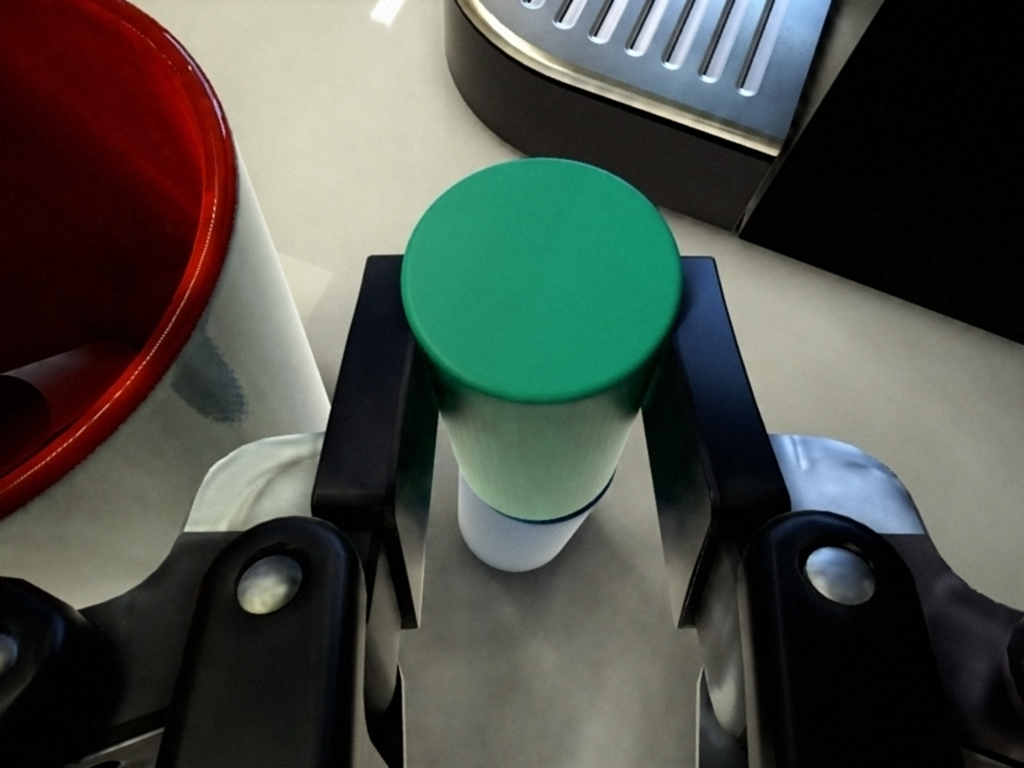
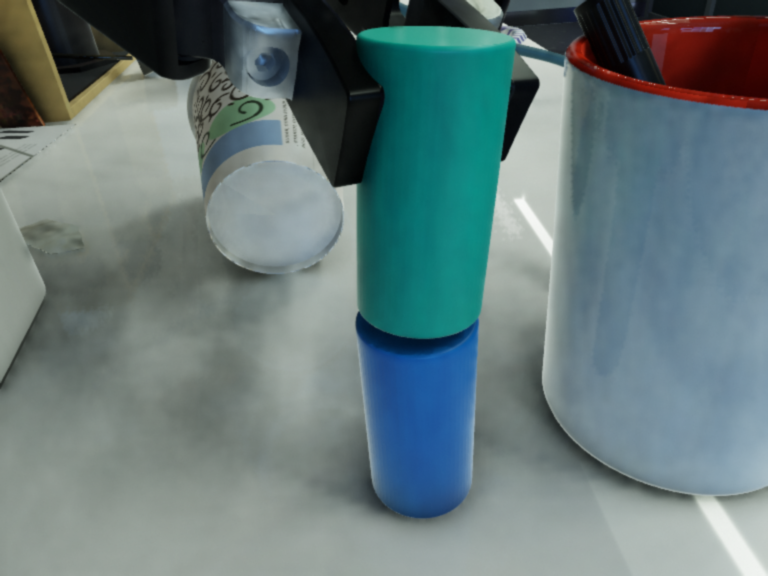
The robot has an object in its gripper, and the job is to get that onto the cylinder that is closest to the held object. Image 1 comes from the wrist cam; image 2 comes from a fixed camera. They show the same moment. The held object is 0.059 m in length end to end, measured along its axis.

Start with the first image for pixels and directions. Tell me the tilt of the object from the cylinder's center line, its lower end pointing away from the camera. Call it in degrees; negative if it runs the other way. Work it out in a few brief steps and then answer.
If it were straight, the object would be seen about 19° from end-on
It's seen about 17° from end-on
Its rear end leans 19 - 17 = 2° nearer to the camera, so its lower end points further from the camera
Answer: 2
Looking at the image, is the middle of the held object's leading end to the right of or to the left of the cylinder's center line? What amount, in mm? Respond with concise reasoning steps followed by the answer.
Lower end at (537, 439), cylinder at (539, 443)
Gap along the axis ≈ 3.1 mm
Pushed straight on, it lands at (535, 445)
Its miss has a component of 3.7 px to the left
Scale that way ≈ 5.47 px/mm
Offset = 3.7 / 5.47 = 0.7 mm
Answer: 0.7 mm left
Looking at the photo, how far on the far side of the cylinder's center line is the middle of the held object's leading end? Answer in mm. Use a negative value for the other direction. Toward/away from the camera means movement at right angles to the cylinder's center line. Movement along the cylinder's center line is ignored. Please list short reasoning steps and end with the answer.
The first image: lower end at (537, 439), cylinder at (539, 443)
The second image: lower end at (418, 304), cylinder at (416, 316)
Let g be the gap along the axis, d the offset away from the first image's camera, and s the offset to the right in the first image
s ≈ -0.7 mm
In the first image it looks 0.5 mm out along the axis: 0.32 g + 0.95 d + 0.01 s = 0.5
In the second image it looks 2.9 mm out along the axis: 0.8 g - 0.59 d - 0.11 s = 2.9
Solving: g = 3.1 mm, d = -0.5 mm
Answer: -0.5
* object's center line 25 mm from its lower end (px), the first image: (538, 389)
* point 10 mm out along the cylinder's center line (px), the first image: (545, 425)
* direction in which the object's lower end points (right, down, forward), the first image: [0.03, 0.37, 0.93]
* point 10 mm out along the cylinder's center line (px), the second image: (415, 281)
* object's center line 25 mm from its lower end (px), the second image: (424, 205)
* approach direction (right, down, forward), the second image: [0.05, 0.83, 0.56]
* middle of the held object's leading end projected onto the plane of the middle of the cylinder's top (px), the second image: (418, 314)
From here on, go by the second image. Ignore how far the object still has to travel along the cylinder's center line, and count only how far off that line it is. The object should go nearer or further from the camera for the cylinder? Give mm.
Nearer, 0.7 mm.
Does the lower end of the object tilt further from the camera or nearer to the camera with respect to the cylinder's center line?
nearer
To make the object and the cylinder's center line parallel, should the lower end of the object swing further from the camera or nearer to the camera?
further
